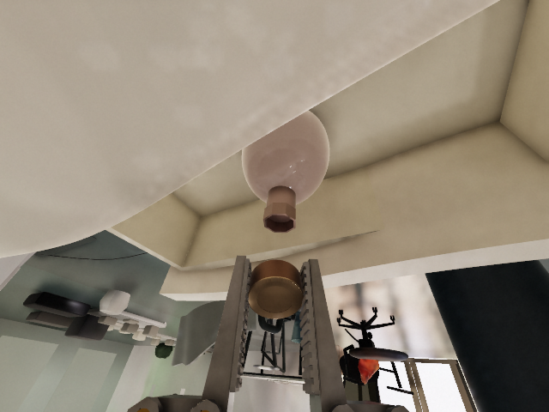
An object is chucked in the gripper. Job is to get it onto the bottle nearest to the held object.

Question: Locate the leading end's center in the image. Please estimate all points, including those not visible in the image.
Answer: (275, 279)
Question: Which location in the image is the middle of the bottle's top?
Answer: (279, 223)
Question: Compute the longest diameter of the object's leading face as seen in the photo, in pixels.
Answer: 51
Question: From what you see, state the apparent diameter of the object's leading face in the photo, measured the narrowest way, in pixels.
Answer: 39
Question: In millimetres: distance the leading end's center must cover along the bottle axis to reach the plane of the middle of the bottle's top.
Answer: 40 mm
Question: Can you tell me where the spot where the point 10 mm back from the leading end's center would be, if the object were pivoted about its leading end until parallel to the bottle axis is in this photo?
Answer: (274, 297)
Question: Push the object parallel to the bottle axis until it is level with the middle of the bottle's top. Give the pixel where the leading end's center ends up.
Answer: (280, 223)
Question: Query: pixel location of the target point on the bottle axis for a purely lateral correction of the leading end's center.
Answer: (274, 279)
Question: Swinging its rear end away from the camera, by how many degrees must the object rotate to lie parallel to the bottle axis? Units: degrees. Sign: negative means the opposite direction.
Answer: 26
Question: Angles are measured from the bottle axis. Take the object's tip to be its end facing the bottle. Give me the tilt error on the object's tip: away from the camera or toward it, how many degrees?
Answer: Away from the camera, 26°
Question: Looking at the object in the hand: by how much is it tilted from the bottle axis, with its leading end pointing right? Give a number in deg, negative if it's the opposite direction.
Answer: -4
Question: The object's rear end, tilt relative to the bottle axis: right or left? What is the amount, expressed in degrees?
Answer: 4° right
